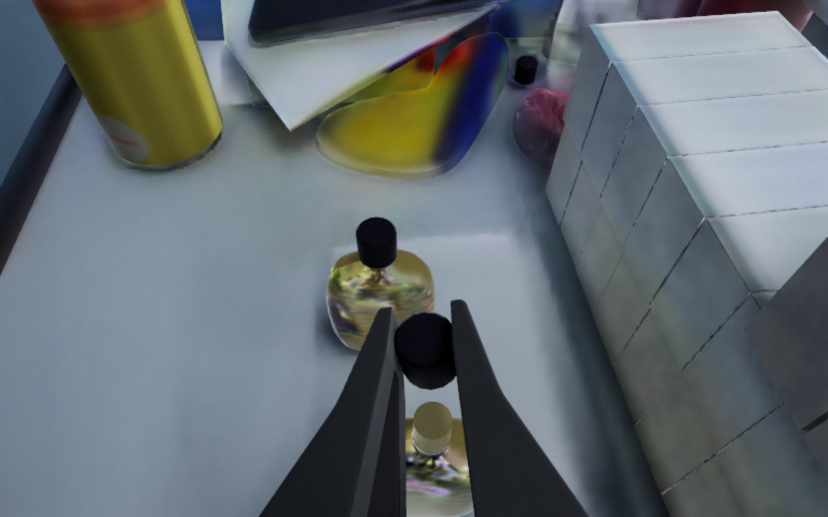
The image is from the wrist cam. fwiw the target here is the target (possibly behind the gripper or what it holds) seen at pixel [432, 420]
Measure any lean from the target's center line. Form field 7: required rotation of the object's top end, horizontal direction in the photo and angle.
Right, 8°

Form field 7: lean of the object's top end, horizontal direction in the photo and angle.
Left, 8°

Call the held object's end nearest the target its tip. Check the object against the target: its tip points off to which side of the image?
Right

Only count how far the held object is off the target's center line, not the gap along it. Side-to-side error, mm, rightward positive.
-1.3 mm

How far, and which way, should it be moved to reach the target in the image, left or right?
1.3 mm right

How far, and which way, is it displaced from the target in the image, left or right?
1.3 mm left

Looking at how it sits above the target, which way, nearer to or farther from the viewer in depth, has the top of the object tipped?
Toward the viewer

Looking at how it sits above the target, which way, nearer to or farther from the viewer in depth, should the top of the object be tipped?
Away from the viewer

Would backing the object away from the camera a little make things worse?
Yes
